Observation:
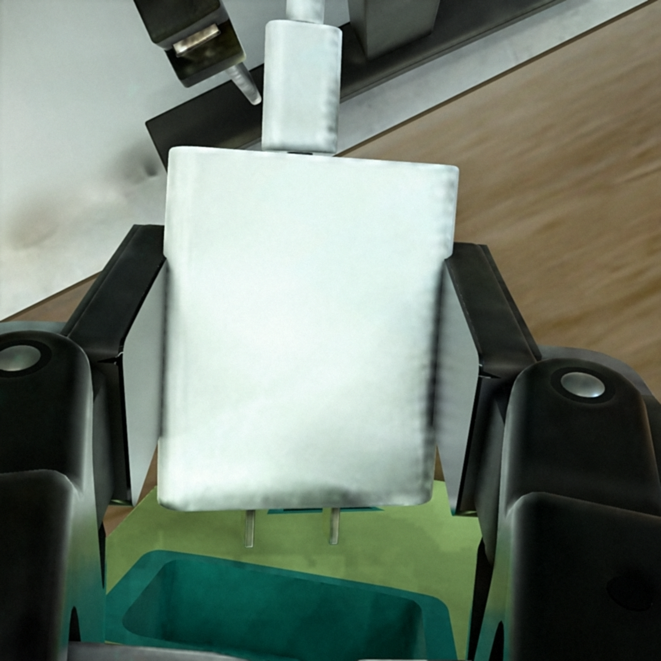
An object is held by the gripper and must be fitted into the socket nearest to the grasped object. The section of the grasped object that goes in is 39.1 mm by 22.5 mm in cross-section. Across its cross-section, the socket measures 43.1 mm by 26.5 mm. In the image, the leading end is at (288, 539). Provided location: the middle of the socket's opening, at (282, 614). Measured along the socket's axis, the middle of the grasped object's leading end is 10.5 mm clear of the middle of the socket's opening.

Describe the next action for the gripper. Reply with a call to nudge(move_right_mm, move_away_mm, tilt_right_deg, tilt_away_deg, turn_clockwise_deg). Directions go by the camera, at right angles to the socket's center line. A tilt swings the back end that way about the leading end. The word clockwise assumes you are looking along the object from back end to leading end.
nudge(0.8, -2.6, 5, 1, 17)

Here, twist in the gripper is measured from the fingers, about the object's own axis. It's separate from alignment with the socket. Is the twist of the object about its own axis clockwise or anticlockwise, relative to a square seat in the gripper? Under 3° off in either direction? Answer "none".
Anticlockwise

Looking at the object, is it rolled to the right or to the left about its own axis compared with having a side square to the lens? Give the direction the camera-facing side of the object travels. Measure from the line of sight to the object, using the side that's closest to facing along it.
Right

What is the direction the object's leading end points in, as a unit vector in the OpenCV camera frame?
[-0.05, 0.99, 0.13]

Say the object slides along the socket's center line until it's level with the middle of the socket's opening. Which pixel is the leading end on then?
(278, 605)

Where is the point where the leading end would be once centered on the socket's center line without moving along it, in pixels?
(292, 546)

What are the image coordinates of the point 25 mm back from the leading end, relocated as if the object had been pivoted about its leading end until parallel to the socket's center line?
(312, 377)

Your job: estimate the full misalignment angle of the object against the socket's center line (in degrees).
6
